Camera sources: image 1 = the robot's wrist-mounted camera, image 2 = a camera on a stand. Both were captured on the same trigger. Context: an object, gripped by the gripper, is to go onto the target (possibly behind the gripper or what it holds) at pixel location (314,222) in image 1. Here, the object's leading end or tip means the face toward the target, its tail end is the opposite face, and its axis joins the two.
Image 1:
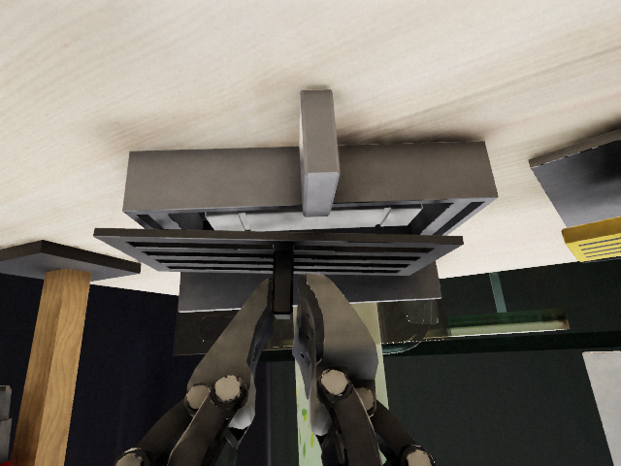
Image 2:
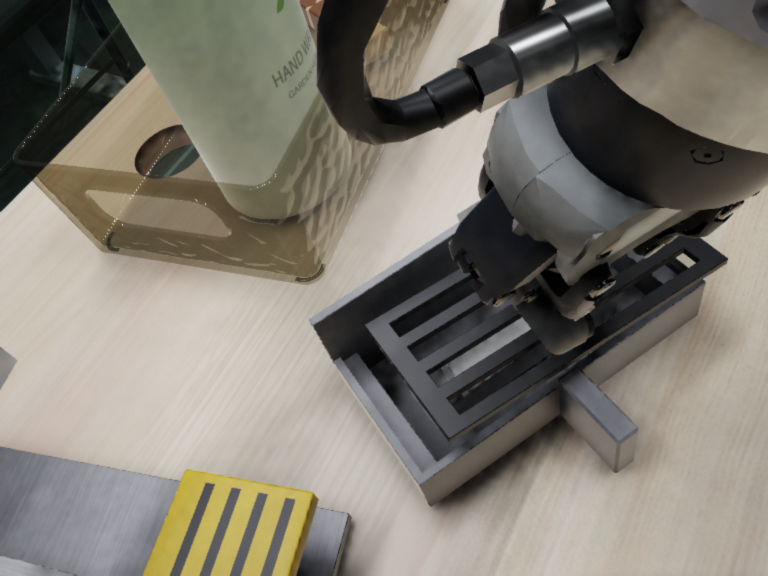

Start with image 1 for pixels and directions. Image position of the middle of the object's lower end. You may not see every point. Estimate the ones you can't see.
(284, 252)

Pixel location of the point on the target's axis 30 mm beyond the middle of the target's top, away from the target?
(318, 286)

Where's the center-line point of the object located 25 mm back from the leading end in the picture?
(283, 310)

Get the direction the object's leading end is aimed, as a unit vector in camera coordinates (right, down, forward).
[0.01, -0.95, 0.30]

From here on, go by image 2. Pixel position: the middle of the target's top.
(512, 331)

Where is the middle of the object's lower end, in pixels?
(542, 297)

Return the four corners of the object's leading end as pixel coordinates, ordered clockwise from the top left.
(365, 329), (616, 180), (727, 263), (449, 443)

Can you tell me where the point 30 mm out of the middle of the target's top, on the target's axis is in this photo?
(506, 290)

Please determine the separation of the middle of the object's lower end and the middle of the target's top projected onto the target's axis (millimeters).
14.9 mm

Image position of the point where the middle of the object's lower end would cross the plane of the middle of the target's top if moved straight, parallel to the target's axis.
(544, 317)

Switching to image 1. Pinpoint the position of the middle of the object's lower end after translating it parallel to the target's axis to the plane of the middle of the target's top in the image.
(283, 221)

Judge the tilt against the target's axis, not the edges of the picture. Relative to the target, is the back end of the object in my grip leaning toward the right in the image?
No

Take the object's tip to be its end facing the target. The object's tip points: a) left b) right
b

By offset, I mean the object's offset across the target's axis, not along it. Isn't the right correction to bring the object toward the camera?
No

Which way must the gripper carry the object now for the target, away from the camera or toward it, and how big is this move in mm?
Away from the camera, 3.2 mm.

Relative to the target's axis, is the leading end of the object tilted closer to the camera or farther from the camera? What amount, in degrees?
Closer, 1°

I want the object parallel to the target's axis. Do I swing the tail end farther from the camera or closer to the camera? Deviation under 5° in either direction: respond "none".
none

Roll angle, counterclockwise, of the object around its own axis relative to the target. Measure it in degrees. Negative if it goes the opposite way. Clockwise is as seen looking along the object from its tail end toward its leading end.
-1
